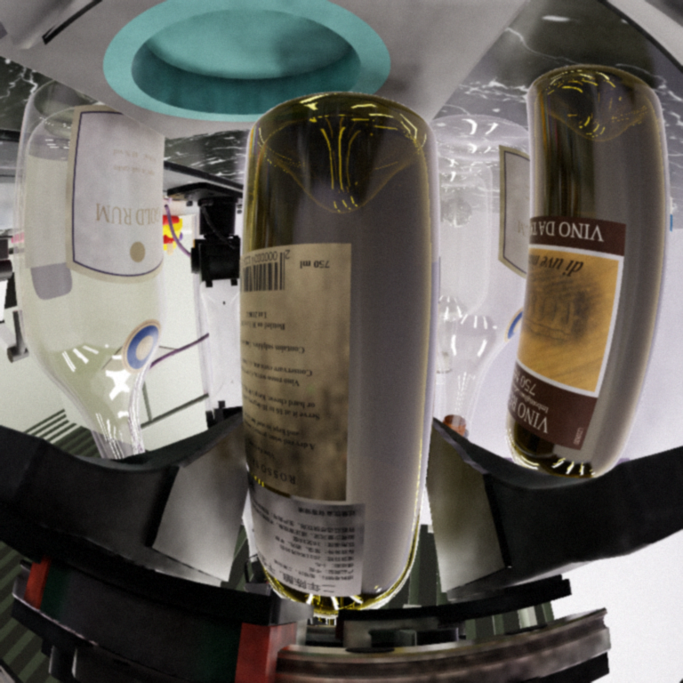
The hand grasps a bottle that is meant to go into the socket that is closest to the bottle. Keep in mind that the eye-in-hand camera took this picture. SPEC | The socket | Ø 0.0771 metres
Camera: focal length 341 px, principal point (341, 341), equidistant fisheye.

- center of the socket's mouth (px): (245, 75)
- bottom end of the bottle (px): (342, 137)
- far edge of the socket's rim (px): (256, 114)
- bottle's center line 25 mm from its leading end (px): (341, 192)
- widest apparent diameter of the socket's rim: 230 px
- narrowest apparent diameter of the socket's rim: 106 px
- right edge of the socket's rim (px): (359, 77)
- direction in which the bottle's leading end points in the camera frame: [0.02, -0.99, -0.11]
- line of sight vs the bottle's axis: 62°
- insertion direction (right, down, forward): [0.02, -0.96, -0.27]
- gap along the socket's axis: 14.5 mm
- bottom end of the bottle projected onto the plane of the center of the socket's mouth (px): (342, 107)
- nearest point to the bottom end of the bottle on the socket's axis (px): (242, 111)
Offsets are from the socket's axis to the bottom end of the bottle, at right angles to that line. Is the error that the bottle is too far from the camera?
Yes
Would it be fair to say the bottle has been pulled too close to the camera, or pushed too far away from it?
pushed
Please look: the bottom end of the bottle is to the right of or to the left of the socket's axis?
right
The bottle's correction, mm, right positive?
-36.9 mm
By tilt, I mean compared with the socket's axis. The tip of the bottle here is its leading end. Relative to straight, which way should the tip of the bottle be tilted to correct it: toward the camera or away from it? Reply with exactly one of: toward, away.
toward
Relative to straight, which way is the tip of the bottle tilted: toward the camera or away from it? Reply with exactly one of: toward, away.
away
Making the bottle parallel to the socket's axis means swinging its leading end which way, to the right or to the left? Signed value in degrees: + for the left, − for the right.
1
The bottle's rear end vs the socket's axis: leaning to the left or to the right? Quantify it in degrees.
1° left
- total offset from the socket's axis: 46.7 mm
